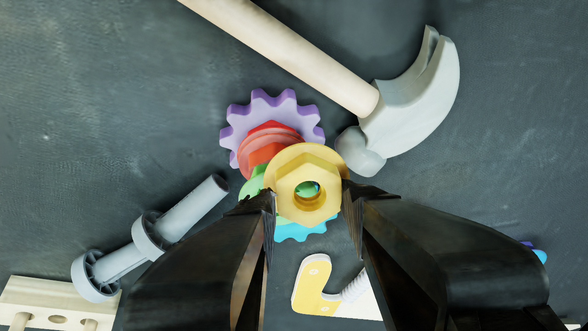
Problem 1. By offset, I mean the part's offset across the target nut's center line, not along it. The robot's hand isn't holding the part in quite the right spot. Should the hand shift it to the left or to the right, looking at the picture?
It should shift it to the left.
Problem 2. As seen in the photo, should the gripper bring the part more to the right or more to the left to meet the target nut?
It should bring it more to the left.
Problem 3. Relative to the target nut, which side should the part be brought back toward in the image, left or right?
Left
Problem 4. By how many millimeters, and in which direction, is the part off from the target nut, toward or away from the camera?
15.4 mm toward the camera
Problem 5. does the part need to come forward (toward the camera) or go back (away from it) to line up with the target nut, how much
back, 15.4 mm
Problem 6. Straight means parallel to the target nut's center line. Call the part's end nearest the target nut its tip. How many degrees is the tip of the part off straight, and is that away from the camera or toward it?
19°, away from the camera
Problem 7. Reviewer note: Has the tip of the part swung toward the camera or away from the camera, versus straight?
The tip has swung 19° away from the camera.
